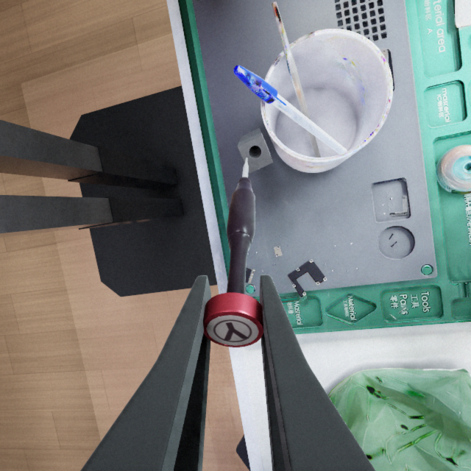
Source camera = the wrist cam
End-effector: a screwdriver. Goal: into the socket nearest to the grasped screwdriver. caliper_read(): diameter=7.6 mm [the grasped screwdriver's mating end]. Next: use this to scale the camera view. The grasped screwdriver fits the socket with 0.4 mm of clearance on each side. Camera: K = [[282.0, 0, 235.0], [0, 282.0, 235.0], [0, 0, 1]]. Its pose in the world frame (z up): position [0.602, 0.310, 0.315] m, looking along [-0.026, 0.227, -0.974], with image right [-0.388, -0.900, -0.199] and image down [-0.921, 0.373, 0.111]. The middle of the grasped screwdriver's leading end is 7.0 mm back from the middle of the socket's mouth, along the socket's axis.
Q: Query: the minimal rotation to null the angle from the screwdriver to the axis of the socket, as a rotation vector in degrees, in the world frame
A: [6, 11, 2]
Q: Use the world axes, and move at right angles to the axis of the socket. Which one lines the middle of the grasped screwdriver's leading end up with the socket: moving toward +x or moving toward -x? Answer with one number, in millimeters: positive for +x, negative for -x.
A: -0.1
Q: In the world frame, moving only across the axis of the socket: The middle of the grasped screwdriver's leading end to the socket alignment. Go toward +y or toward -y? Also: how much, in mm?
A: 6.2 mm -y
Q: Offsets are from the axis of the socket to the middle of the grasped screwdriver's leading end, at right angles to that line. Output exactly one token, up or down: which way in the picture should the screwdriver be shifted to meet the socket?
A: up
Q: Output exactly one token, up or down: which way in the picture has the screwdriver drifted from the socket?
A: down
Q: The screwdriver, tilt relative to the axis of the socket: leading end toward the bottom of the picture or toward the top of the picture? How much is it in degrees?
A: 13° up
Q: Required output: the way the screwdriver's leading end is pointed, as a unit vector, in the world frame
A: [0.52, -0.11, -0.85]
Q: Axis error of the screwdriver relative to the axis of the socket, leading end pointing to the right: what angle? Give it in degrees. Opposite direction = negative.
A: 1
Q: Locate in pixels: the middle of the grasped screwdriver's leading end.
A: (246, 157)
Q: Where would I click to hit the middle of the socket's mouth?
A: (255, 152)
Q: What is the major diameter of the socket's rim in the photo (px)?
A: 13
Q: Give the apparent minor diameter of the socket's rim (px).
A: 12
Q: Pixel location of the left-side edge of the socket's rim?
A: (248, 152)
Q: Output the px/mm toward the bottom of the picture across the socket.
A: 1.5
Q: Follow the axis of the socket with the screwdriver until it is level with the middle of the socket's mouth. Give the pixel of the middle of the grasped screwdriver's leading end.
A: (246, 155)
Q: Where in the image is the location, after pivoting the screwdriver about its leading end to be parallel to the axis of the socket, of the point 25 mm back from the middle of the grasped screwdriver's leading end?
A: (246, 165)
